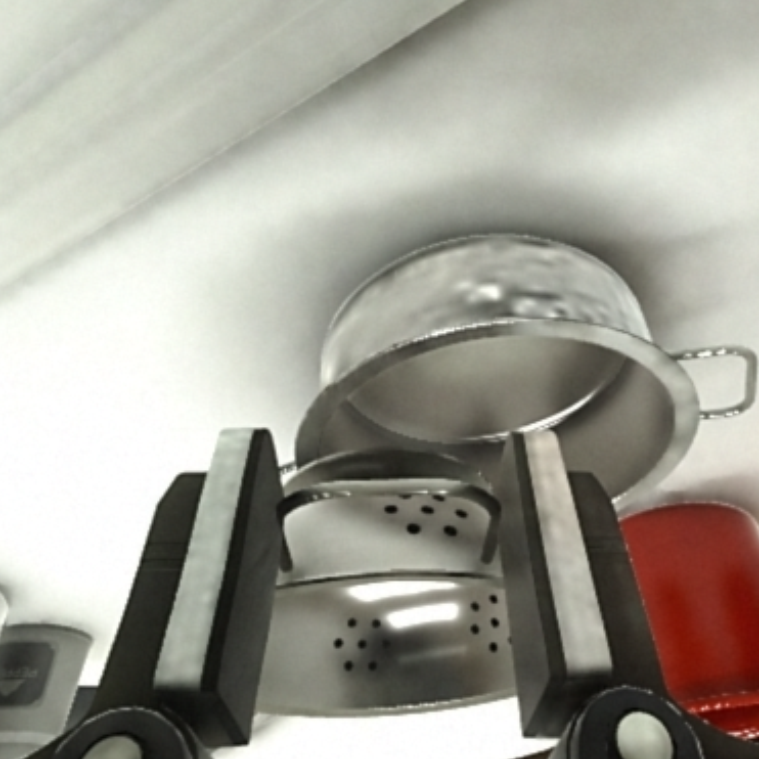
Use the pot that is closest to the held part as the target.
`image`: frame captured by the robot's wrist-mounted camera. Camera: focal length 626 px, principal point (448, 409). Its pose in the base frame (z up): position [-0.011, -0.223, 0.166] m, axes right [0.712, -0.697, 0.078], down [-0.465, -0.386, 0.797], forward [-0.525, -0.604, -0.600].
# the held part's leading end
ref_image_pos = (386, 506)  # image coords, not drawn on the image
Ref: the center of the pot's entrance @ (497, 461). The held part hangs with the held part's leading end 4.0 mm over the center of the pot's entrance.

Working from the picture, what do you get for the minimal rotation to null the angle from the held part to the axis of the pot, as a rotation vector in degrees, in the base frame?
[0, 0, 0]
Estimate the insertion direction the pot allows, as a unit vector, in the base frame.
[0.00, 0.00, -1.00]
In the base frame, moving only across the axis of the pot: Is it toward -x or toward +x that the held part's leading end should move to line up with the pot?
+x
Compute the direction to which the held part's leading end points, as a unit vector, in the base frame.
[0.00, -0.01, -1.00]
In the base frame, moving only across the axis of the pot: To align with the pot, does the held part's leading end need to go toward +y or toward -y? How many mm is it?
-y, 11.4 mm
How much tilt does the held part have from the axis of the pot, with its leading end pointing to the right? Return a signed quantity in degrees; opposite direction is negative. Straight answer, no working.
0
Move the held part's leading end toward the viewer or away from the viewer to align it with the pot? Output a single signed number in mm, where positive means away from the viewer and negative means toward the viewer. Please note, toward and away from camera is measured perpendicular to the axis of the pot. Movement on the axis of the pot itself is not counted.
-11.5
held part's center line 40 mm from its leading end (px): (389, 664)
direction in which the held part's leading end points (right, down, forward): [-0.08, -0.79, 0.61]
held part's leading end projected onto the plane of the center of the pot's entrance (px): (386, 493)
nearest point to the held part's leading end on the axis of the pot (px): (499, 474)
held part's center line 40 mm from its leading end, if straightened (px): (390, 664)
